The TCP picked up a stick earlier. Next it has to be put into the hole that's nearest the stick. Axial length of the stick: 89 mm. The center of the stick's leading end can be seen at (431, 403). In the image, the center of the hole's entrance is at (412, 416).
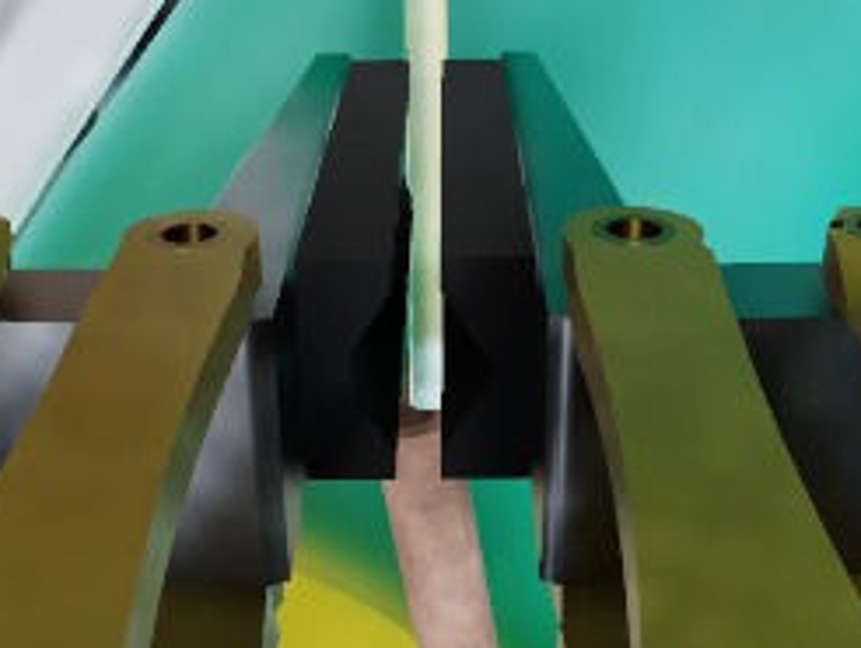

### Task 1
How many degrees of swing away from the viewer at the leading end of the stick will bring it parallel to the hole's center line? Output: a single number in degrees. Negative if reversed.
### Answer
6

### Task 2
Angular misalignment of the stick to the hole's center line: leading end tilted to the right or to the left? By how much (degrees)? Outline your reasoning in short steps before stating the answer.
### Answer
Leading end at (431, 403)
50 mm back along its center line: (425, 25)
If it were straight, that would be at (361, 38)
The difference has a component of 65.9 px to the right
At about 8.08 px/mm, that's 65.9 / 8.08 = 8.2 mm
Its back end leans asin(8.2 / 50) = 9° that way, so its leading end points to the left
Answer: 9° left

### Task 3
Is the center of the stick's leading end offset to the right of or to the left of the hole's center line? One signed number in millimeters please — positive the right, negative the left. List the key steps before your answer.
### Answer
Leading end at (431, 403), hole at (412, 416)
Gap along the axis ≈ 2.6 mm
Pushed straight in, it lands at (434, 420)
Its miss has a component of 21.0 px to the right
Scale that way ≈ 7.39 px/mm
Offset = 21.0 / 7.39 = 2.8 mm
Answer: 2.8
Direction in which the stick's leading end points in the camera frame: [0.02, 0.98, 0.21]
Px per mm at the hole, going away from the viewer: 3.4
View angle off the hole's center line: 63°
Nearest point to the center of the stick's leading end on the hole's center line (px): (408, 400)
